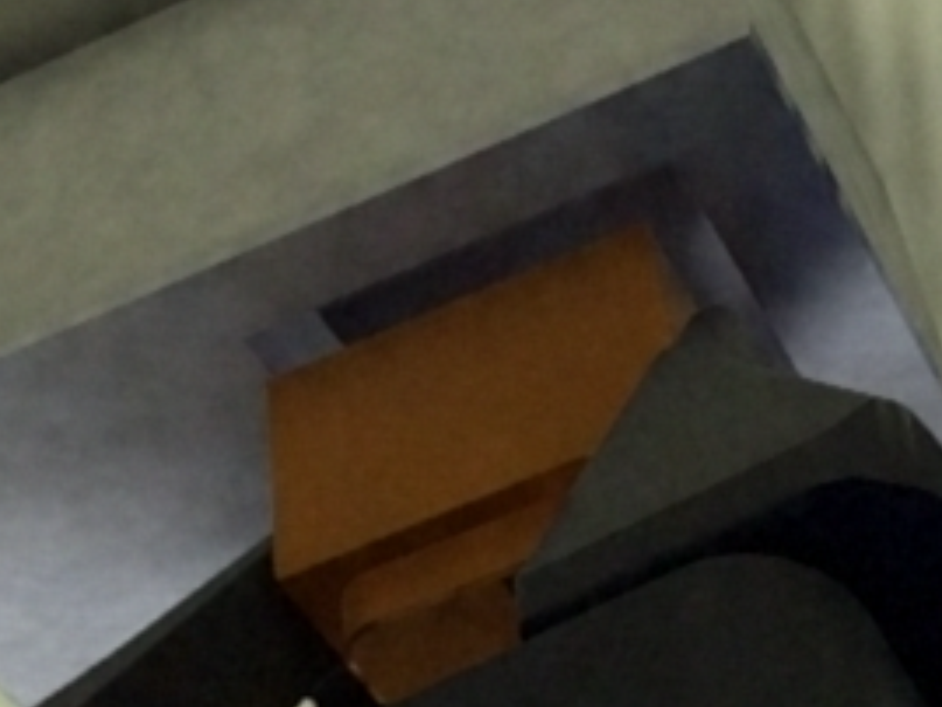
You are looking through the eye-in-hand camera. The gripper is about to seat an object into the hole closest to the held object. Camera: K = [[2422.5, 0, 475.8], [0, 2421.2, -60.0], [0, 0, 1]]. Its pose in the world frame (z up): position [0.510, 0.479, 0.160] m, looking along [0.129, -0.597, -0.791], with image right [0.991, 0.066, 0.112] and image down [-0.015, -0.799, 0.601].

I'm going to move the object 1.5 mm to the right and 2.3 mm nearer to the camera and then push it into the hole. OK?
Yes. It's already straight, so go ahead.
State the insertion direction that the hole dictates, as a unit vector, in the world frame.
[0.00, 0.00, -1.00]
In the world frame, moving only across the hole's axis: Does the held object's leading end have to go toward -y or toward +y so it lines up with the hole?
+y
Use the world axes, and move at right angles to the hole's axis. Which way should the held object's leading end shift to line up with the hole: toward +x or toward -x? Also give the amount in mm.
+x, 1.0 mm
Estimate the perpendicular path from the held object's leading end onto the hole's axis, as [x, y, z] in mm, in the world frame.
[1.0, 2.5, 0.0]
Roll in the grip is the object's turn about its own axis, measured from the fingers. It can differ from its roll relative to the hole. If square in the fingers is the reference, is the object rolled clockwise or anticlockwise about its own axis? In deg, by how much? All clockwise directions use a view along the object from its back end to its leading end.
clockwise, 5°
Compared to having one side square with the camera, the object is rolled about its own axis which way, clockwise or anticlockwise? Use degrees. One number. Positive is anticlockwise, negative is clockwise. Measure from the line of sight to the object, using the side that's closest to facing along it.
18
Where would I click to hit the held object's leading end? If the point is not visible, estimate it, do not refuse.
(539, 428)
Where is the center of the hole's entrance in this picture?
(550, 389)
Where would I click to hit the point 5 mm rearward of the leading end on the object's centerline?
(547, 476)
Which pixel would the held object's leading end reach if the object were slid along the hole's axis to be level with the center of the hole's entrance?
(536, 412)
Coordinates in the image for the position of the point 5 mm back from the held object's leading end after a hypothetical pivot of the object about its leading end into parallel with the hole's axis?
(547, 478)
